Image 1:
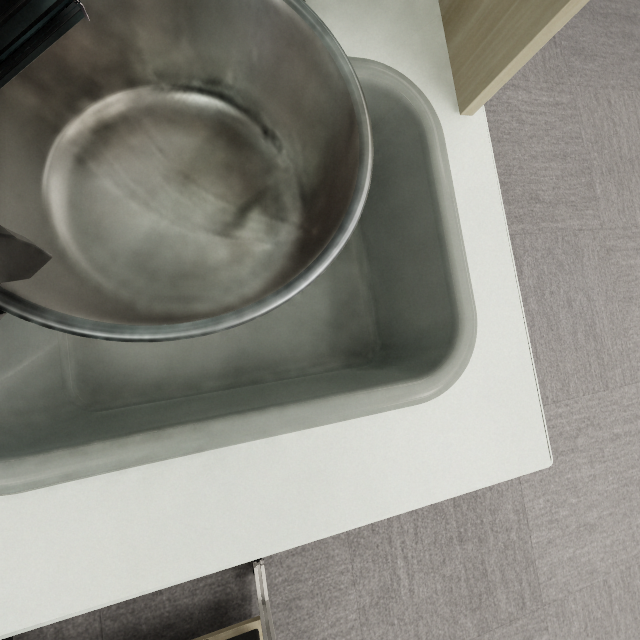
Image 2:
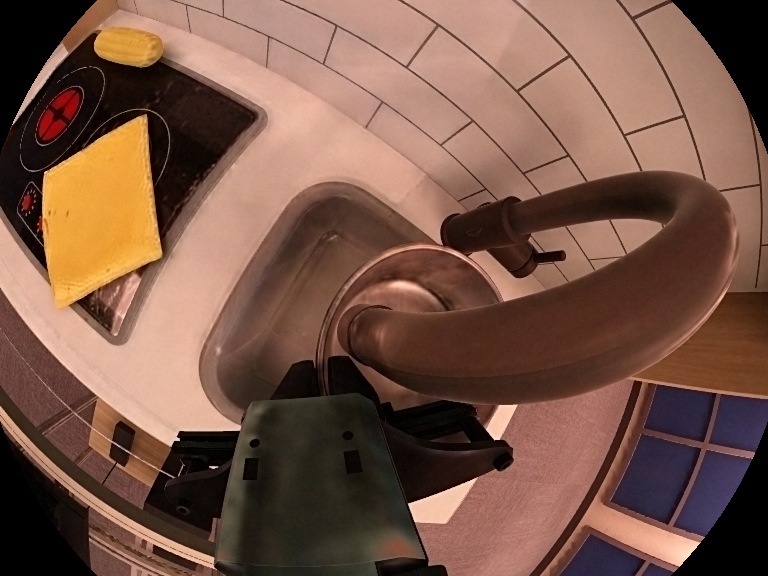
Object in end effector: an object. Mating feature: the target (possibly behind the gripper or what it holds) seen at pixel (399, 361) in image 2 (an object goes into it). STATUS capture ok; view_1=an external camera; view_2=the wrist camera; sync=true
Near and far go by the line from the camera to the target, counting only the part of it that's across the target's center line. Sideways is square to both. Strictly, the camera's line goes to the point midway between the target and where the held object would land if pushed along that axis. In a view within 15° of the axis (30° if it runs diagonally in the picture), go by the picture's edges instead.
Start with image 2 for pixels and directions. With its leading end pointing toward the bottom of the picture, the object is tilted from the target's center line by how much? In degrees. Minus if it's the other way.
3
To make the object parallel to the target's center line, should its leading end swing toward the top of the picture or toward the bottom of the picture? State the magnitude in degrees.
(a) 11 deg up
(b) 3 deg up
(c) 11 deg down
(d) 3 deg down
b
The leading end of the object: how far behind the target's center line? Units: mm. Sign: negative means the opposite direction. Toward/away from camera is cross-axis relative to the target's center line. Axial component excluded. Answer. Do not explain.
-15.1
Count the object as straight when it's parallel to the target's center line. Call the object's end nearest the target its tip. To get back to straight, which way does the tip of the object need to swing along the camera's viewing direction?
Toward the camera
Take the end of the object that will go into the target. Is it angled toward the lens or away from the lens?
Away from the lens
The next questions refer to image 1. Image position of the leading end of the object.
(185,206)
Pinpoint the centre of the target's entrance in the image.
(227,228)
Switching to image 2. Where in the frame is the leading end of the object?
(393,349)
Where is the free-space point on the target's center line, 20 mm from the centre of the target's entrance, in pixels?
(413,368)
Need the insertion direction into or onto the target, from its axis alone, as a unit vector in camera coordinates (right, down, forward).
[-0.38, 0.02, 0.92]
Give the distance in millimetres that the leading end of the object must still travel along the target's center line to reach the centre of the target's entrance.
12.1 mm
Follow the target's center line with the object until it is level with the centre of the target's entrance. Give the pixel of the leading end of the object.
(386,346)
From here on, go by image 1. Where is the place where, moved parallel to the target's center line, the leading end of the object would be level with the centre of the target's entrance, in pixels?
(188,218)
